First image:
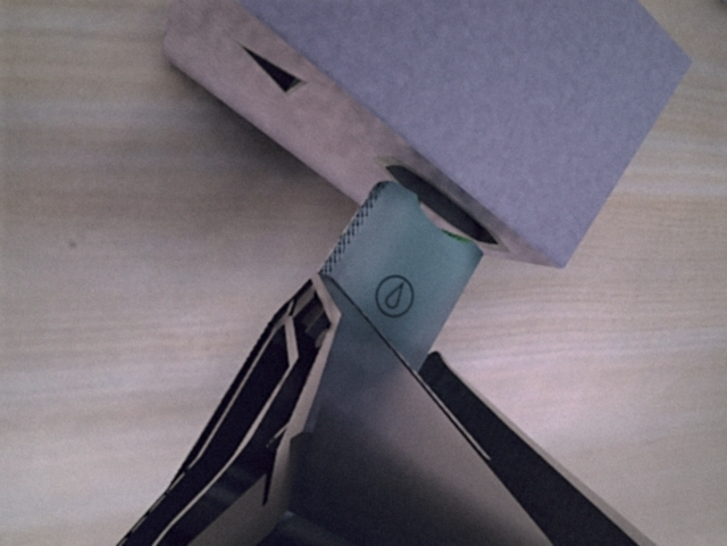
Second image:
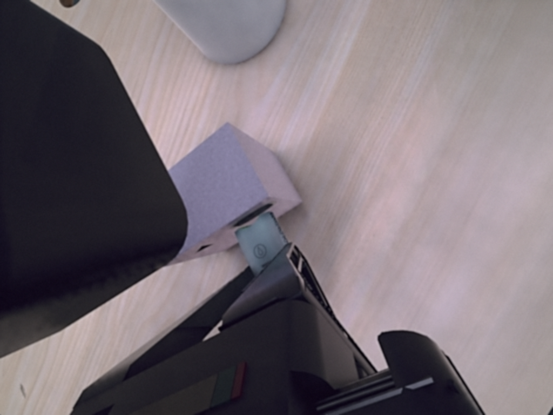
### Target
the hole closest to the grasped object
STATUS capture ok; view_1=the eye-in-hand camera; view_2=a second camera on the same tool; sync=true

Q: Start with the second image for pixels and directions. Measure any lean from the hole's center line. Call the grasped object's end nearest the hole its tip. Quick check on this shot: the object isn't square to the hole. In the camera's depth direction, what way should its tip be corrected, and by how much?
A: Toward the camera, 5°
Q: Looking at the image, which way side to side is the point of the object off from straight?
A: Right
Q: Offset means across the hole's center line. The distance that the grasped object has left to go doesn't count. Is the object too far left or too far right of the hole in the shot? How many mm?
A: Left, 2 mm
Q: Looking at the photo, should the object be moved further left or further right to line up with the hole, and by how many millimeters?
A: Further right, 2 mm
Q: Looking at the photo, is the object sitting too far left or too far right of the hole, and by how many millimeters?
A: Too far left, 2 mm
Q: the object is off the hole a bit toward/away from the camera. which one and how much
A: toward, 1 mm
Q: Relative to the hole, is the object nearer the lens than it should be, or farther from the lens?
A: Nearer
